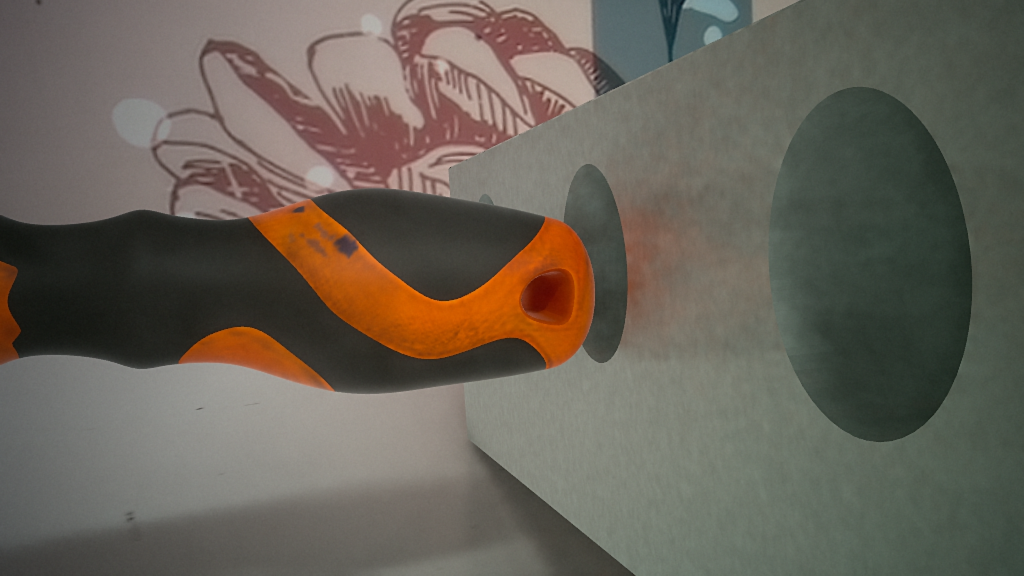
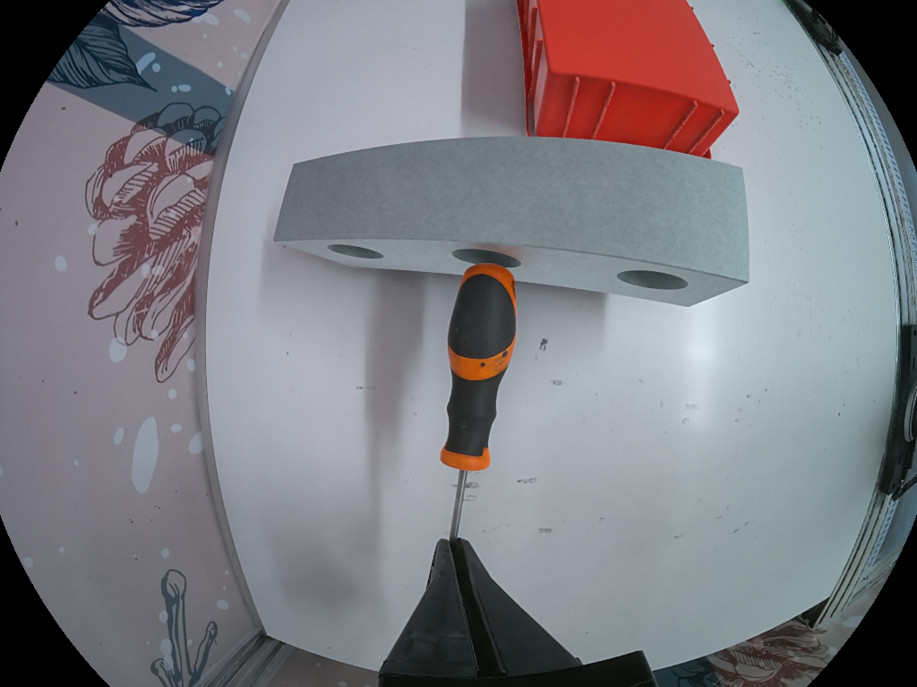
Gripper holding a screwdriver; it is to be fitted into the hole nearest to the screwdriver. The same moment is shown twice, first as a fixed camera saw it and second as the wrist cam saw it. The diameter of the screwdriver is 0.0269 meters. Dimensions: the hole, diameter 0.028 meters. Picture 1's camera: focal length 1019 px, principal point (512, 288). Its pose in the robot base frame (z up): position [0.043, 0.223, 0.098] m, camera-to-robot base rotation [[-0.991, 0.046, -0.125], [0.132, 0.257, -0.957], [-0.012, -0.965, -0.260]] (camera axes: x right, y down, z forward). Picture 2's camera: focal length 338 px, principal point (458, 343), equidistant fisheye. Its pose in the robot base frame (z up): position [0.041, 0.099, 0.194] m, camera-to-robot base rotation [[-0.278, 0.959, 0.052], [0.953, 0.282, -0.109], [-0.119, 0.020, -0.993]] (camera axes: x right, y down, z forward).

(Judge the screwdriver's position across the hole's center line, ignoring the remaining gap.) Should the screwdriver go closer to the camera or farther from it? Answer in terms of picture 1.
Farther
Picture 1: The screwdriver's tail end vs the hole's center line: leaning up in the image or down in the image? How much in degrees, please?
Up, 4°
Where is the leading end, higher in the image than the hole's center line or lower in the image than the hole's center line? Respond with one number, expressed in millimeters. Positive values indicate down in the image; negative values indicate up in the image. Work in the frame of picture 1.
4.0
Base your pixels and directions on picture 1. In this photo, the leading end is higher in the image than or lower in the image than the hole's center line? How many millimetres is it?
Lower, 4.0 mm
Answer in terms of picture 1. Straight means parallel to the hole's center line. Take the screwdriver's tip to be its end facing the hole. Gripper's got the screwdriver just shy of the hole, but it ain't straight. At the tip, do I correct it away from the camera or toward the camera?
Toward
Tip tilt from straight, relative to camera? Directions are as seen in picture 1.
3° away from the camera.
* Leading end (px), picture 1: (585, 293)
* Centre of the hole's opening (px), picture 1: (592, 263)
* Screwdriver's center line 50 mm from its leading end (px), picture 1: (213, 294)
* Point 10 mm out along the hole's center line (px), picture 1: (523, 269)
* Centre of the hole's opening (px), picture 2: (486, 258)
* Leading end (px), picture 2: (490, 265)
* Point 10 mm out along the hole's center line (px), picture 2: (482, 283)
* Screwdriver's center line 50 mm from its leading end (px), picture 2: (474, 389)
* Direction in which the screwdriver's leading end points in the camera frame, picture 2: [0.14, -0.99, 0.05]
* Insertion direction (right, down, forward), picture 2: [0.16, -0.99, -0.04]
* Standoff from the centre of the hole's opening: 1.6 mm
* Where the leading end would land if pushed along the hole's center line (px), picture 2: (491, 261)
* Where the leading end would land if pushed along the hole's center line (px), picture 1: (596, 292)
